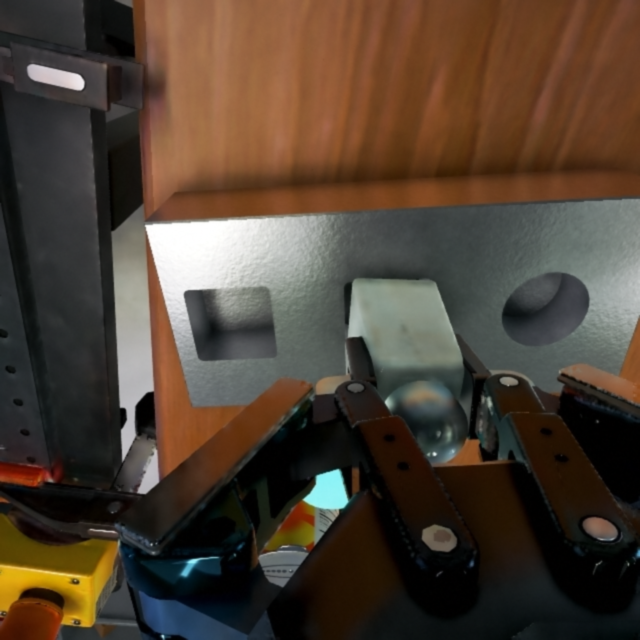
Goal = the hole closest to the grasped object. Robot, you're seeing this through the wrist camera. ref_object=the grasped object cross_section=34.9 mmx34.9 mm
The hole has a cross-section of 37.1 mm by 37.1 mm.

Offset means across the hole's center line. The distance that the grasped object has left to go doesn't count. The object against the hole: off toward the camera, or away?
toward the camera

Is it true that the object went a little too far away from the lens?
No

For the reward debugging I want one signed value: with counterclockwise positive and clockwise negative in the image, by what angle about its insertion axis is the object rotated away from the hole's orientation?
-6°

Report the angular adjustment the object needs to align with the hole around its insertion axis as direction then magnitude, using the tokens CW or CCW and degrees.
CCW 6

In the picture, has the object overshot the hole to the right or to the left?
It has overshot to the right.
